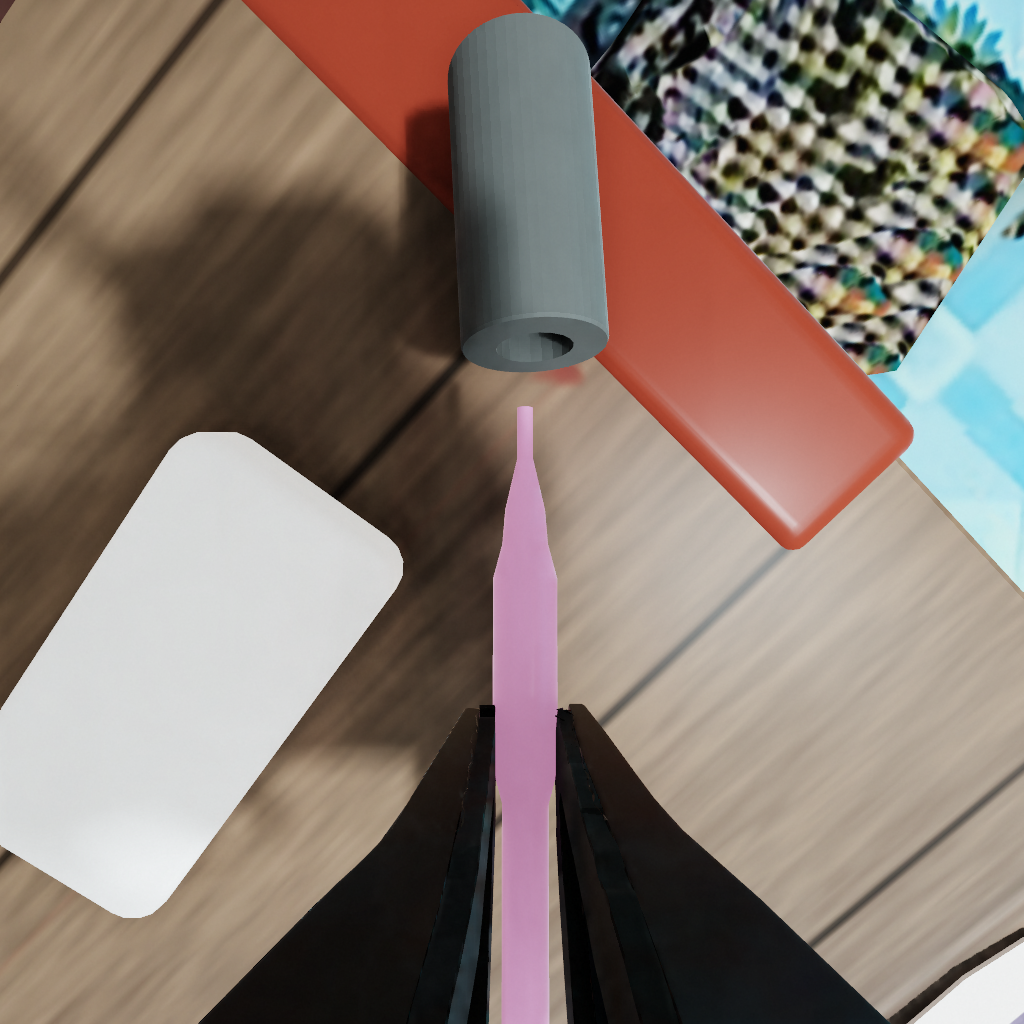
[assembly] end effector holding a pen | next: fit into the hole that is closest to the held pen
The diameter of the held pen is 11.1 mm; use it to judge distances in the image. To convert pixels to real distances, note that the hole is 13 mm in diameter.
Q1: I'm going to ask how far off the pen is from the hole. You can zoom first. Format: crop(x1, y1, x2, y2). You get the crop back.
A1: crop(330, 190, 730, 590)
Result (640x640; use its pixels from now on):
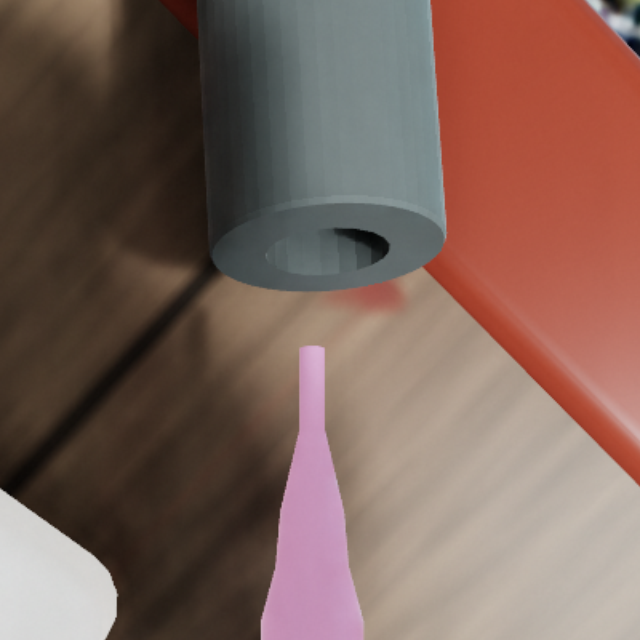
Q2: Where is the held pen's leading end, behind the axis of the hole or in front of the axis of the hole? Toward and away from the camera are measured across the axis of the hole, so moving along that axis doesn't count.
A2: Behind
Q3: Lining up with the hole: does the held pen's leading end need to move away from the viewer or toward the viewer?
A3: Toward
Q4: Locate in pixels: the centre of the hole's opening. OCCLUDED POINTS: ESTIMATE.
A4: [327, 253]
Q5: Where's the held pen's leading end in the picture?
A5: [312, 348]
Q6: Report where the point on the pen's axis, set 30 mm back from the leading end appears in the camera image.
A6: [312, 621]
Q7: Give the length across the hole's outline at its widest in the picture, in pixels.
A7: 124 px
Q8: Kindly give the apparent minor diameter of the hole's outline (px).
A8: 46 px
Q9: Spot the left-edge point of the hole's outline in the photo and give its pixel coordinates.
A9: [265, 257]
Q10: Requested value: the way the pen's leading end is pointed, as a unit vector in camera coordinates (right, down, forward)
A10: [0.00, -1.00, 0.05]
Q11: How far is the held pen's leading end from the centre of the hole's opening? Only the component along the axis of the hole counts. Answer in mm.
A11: 8.9 mm
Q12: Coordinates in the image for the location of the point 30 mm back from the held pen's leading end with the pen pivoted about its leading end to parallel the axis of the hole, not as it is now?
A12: [328, 621]
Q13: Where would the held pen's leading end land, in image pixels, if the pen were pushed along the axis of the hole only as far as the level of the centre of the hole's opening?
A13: [307, 270]
